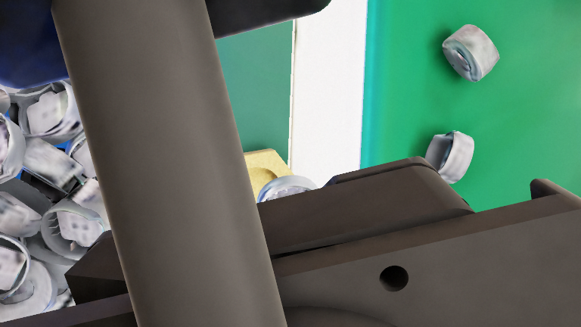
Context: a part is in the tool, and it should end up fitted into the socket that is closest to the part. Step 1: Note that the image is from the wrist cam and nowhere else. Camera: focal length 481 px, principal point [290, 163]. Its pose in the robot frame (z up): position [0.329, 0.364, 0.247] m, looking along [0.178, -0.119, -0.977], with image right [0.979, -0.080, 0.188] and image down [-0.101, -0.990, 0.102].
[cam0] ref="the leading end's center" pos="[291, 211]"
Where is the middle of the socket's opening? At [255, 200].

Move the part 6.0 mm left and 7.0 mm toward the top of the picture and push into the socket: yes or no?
No. That move goes the wrong way. Swing the part's back end 7° right and 9° toward the top of the picture, pivoting on its leading end. Move the part 6.0 mm left and 7.0 mm toward the bottom of the picture. Then slide it straight in.
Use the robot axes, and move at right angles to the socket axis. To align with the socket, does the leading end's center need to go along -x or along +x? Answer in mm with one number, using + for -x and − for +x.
6.5
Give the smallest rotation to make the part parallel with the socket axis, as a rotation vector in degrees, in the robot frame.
[-9, 8, 0]
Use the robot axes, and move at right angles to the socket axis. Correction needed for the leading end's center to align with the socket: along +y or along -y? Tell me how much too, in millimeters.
6.5 mm -y
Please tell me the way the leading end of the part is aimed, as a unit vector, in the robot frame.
[0.14, 0.15, -0.98]
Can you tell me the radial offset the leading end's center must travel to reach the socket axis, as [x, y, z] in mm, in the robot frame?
[-6.5, -6.5, 0.0]
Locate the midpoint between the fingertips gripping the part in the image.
[292, 215]
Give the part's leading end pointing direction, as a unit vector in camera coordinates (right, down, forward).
[-0.06, -0.26, 0.96]
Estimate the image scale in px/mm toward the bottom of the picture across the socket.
2.0
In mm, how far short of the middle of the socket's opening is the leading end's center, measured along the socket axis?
Unclear from nearly end-on: about 46 to 70 mm. A look from the side would help.
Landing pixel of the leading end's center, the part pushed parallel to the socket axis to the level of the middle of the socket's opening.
[267, 186]
